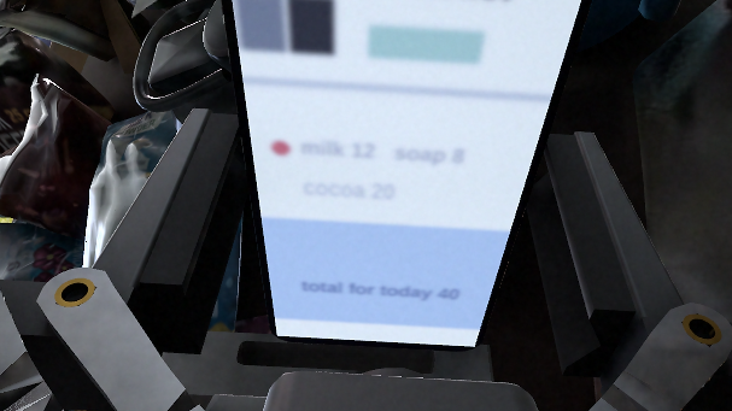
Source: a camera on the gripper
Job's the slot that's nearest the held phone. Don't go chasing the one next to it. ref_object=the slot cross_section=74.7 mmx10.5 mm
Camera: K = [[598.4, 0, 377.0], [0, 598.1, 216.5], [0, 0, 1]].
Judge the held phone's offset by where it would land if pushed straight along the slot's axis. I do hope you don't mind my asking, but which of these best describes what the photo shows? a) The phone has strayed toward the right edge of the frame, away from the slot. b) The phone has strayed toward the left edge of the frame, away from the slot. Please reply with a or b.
a
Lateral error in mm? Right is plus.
13.8 mm
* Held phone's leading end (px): (375, 339)
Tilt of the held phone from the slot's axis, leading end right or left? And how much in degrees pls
0°
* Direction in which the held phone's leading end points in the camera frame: [-0.05, 0.69, 0.72]
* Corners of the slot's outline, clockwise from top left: (240, 340), (435, 350), (436, 374), (235, 364)
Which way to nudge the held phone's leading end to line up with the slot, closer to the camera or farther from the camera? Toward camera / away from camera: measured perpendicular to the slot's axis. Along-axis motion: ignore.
Farther
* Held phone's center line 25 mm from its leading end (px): (379, 296)
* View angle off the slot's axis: 32°
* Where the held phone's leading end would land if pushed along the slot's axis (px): (373, 366)
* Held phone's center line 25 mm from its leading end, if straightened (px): (378, 295)
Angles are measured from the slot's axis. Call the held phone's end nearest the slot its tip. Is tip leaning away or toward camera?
away
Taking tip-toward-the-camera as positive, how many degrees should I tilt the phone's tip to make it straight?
2 degrees
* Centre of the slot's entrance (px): (337, 357)
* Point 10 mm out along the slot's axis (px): (337, 342)
